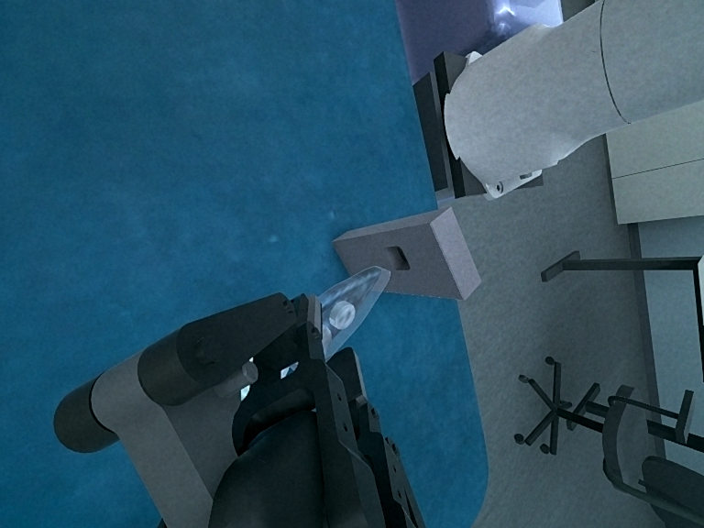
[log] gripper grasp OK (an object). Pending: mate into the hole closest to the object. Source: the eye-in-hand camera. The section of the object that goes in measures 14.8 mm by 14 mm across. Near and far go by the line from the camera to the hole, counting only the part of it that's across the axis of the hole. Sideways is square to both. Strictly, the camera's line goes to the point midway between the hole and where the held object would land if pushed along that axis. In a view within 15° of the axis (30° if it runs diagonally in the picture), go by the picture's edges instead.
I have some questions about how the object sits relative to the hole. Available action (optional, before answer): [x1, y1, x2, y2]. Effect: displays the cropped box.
[300, 190, 440, 330]
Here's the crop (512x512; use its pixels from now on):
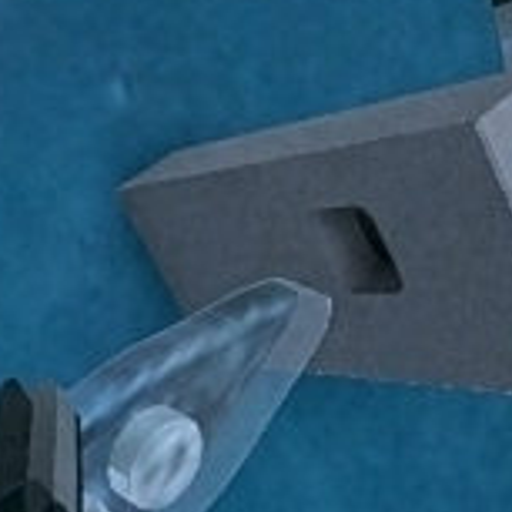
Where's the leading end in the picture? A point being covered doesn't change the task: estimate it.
(308, 291)
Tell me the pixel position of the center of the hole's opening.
(354, 251)
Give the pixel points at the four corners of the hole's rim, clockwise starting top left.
(302, 211), (365, 203), (409, 293), (344, 293)
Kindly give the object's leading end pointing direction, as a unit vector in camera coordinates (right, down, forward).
[0.67, -0.59, 0.46]
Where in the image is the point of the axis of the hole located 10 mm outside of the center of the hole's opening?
(320, 279)
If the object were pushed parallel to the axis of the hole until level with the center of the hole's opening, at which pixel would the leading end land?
(355, 252)
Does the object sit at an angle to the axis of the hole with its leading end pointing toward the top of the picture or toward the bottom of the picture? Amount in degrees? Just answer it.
4° up
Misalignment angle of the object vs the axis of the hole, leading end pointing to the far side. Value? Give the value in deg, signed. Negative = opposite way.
0
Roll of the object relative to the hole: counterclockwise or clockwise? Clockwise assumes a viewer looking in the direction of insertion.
Clockwise
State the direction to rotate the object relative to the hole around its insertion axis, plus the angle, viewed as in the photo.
counterclockwise, 25°
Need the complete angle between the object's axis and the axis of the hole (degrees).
4
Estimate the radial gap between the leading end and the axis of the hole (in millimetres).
0
